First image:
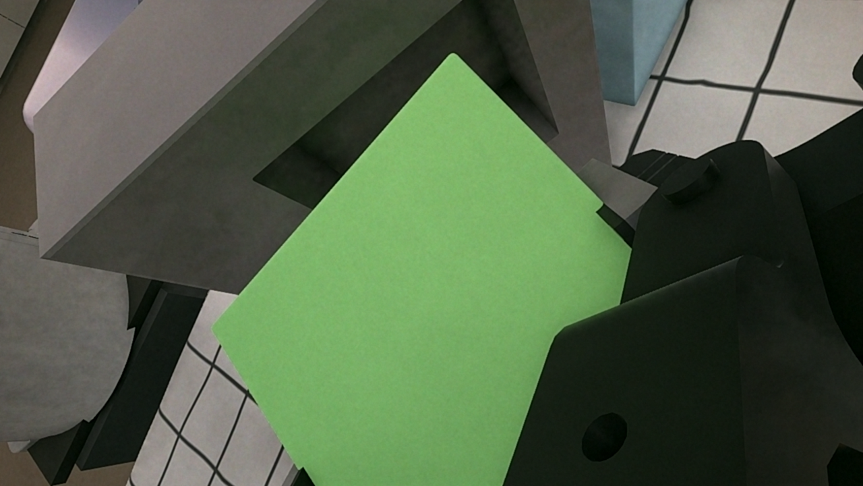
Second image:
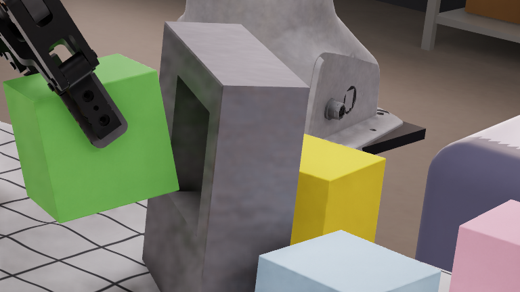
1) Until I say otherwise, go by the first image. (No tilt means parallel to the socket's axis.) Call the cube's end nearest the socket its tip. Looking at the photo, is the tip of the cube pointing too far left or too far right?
It's pointing too far left.
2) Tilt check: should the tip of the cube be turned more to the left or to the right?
right
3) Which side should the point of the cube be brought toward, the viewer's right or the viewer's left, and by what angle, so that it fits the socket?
The viewer's right, 10°
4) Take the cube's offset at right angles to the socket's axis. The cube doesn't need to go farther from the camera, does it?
Yes, it does.
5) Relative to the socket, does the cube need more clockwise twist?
Yes.
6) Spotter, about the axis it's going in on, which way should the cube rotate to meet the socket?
Clockwise
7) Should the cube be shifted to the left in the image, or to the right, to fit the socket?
It should be shifted to the right.
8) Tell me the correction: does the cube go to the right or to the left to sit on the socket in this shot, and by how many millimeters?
To the right, 16 millimeters
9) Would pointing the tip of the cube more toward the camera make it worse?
Yes
